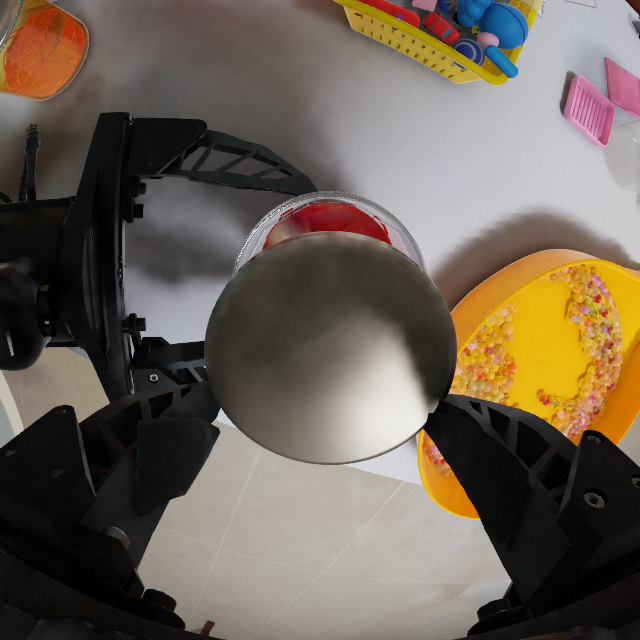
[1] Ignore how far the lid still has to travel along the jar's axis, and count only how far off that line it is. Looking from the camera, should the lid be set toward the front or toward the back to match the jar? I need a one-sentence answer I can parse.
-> It should be set toward the front.

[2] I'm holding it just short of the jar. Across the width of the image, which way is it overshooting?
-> To the left.

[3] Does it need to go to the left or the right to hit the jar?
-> right
